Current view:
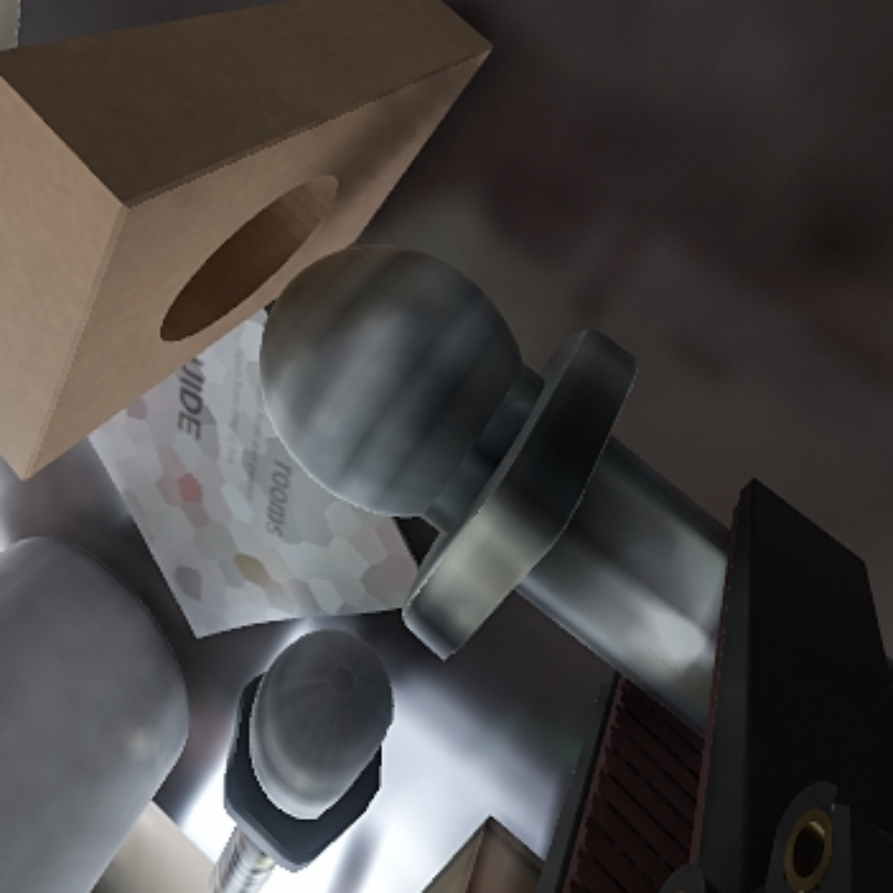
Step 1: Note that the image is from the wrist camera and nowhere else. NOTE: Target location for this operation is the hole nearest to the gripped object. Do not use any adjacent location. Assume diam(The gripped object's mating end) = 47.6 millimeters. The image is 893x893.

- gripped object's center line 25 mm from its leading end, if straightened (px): (364, 366)

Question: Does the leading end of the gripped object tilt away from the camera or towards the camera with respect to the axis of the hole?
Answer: away
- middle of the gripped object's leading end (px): (290, 290)
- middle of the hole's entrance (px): (256, 258)
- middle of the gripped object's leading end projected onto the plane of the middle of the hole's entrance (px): (264, 263)

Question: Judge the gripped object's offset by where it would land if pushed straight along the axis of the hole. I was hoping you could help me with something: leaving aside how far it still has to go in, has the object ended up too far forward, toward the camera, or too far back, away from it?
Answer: back
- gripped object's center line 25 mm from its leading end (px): (372, 355)
